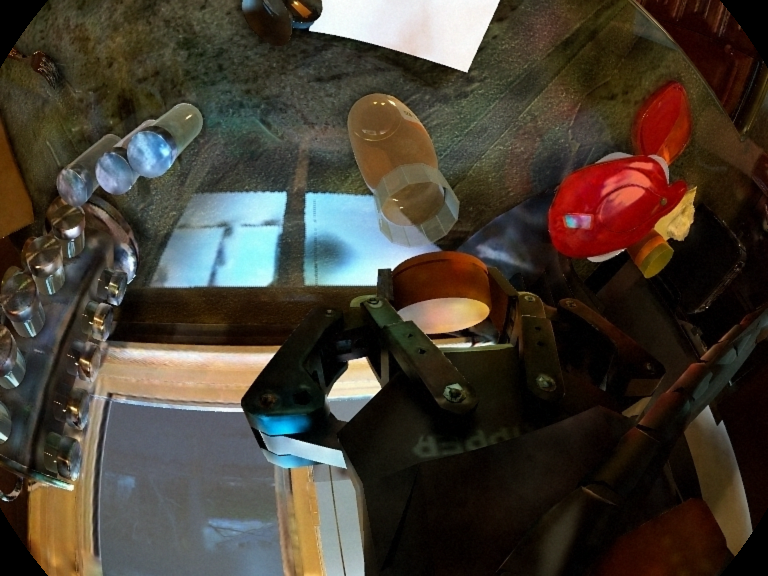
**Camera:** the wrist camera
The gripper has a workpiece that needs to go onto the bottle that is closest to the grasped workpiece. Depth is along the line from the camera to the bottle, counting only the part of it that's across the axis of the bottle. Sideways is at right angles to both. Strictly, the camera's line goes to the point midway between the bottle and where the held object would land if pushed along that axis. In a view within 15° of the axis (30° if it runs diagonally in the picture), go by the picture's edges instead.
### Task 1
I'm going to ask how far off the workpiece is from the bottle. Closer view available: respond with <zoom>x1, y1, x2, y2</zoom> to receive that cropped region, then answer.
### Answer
<zoom>320, 130, 540, 350</zoom>
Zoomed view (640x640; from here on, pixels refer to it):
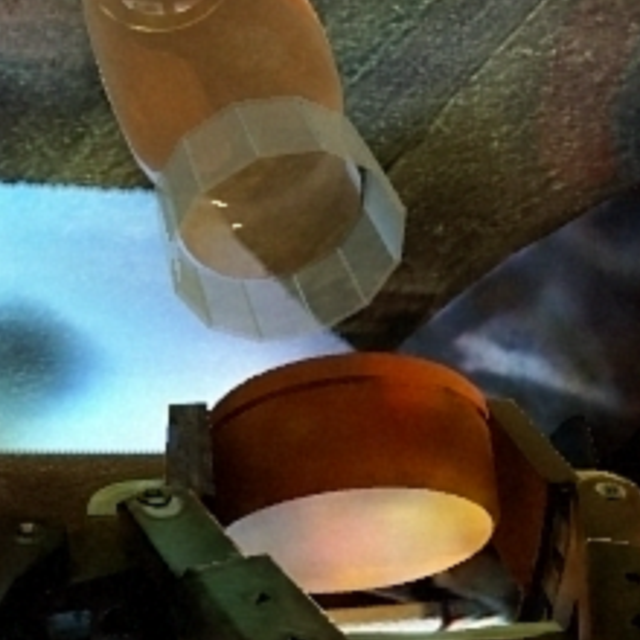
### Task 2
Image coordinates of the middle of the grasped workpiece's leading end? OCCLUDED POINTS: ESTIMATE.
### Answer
(343, 429)
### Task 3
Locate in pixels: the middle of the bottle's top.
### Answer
(291, 250)
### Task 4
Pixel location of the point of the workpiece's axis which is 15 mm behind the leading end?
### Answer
(350, 502)
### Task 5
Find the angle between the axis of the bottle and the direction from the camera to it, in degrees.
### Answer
39
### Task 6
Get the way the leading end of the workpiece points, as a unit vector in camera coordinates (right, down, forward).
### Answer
[-0.01, -0.88, 0.47]
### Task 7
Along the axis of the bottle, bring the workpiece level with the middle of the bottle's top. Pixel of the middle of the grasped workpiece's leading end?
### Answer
(302, 325)
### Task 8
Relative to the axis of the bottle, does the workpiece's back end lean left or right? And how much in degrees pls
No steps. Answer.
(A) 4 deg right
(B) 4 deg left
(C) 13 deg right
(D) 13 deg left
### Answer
D
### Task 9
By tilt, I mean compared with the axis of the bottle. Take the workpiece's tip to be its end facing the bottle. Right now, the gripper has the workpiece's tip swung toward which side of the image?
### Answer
Right
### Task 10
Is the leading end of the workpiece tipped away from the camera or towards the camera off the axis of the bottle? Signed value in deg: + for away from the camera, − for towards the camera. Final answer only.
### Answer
-8
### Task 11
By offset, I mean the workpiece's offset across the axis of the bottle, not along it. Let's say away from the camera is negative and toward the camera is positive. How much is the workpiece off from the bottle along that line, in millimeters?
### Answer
-20.0 mm
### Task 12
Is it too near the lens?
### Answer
No
